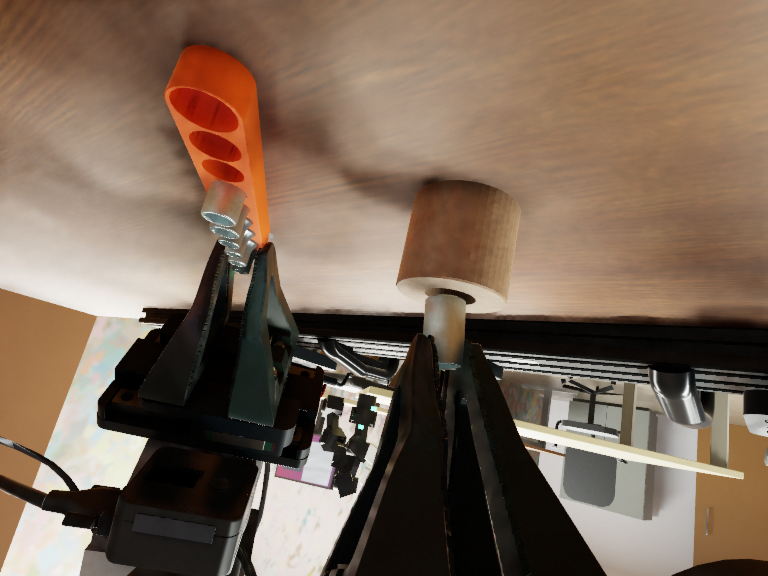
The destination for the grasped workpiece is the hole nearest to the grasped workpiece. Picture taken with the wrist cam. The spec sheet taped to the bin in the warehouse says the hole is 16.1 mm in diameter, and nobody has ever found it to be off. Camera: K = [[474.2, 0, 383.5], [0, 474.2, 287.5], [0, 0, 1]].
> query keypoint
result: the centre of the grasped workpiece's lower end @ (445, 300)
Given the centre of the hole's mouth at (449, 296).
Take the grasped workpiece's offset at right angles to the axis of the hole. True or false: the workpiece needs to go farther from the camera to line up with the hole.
True
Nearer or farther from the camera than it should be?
nearer
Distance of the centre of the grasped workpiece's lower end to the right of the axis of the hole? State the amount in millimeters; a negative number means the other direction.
-1.1
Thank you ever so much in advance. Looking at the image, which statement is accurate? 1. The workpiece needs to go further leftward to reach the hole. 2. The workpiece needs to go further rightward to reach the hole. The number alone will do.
2
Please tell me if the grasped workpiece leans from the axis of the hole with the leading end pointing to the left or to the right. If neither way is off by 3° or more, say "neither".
Left
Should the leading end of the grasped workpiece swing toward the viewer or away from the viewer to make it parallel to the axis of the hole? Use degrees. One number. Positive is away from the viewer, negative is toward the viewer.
-2.2
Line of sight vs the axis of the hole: 73.9°
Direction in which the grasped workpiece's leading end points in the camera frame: [0.10, -0.94, 0.32]
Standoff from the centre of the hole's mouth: 2.0 mm
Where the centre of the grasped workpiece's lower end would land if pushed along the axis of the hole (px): (446, 294)
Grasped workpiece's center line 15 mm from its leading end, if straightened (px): (436, 347)
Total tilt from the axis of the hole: 7.2°
